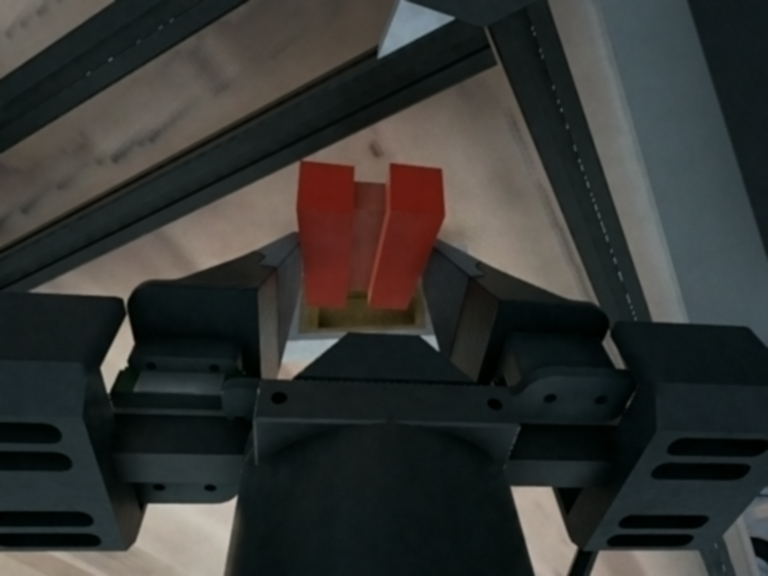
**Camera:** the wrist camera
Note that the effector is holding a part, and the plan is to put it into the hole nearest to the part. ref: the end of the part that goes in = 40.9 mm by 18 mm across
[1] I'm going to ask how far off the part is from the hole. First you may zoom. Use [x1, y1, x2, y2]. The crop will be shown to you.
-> [230, 150, 480, 400]
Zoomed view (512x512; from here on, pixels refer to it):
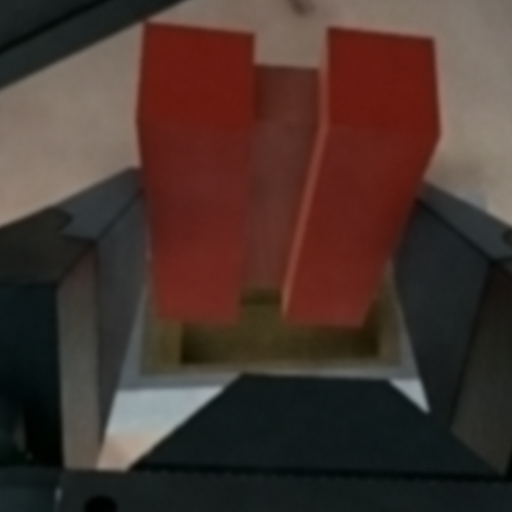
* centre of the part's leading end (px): [260, 284]
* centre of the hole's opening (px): [269, 312]
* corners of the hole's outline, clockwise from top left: [166, 269], [375, 260], [379, 357], [160, 365]
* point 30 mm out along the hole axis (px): [250, 242]
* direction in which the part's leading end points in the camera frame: [-0.11, 0.46, 0.88]
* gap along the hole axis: 17.2 mm
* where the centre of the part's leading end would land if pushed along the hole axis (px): [270, 321]
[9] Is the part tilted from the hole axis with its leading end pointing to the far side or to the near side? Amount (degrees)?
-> far side, 3°
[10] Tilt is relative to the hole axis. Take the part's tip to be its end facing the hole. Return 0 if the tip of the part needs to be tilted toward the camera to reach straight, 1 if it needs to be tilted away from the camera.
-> 0
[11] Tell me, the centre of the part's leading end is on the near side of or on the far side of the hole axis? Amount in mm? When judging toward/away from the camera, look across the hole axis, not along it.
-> near side, 2.3 mm
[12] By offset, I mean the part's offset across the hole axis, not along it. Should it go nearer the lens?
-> No
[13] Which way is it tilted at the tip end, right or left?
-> left
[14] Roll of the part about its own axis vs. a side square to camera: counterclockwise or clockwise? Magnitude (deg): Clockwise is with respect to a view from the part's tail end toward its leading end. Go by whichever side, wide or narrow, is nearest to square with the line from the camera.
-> counterclockwise, 7°
